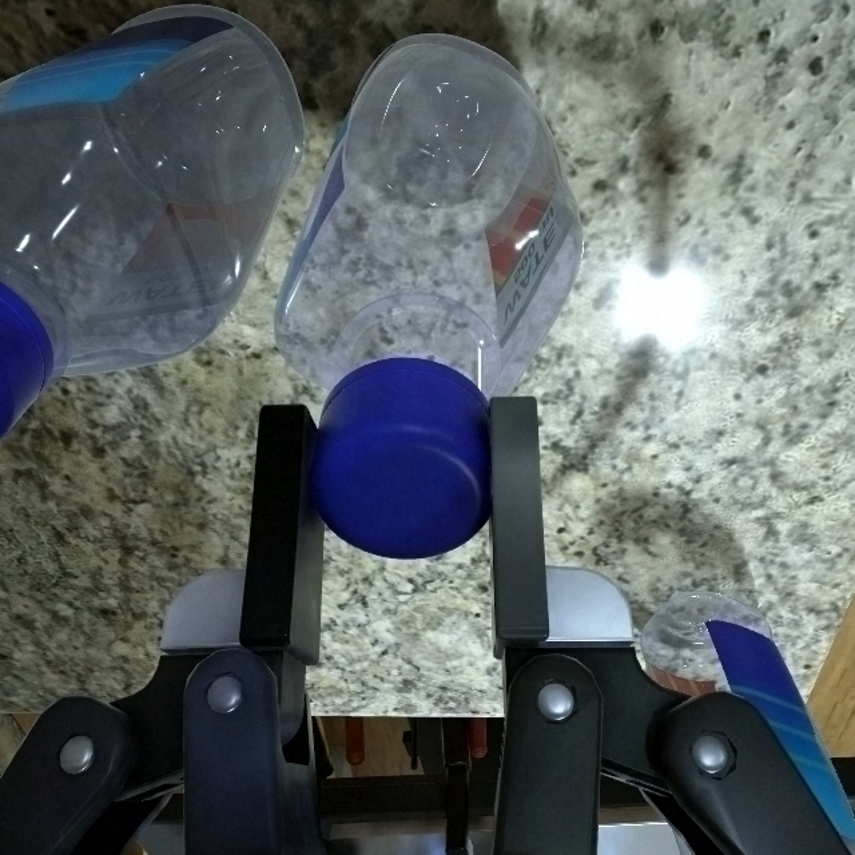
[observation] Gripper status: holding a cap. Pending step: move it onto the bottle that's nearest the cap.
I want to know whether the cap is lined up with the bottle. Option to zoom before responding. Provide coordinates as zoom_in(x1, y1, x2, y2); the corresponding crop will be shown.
zoom_in(270, 250, 560, 540)
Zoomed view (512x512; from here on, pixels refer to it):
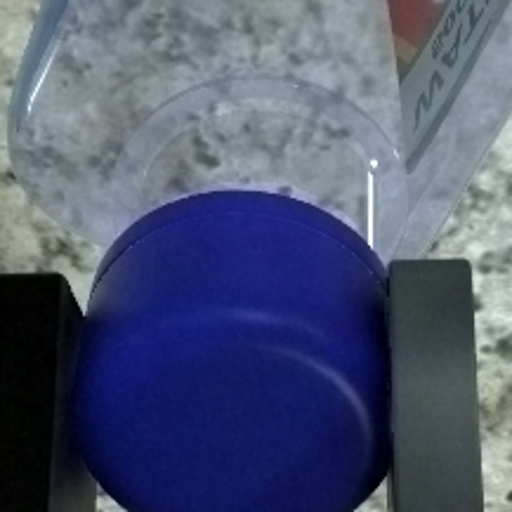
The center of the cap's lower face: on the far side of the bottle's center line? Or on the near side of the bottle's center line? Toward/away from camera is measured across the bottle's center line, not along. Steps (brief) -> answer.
Leading end at (243, 319), bottle at (252, 290)
Gap along the axis ≈ 1.8 mm
Pushed straight on, it lands at (244, 307)
Its miss has a component of 18.1 px to the far side
Scale that way ≈ 8.0 px/mm
Offset = 18.1 / 8.0 = 2.3 mm
Final answer: Far side
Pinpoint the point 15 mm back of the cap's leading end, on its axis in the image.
(235, 421)
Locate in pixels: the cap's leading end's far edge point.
(232, 432)
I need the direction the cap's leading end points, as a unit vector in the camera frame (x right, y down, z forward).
[0.03, -0.62, 0.79]
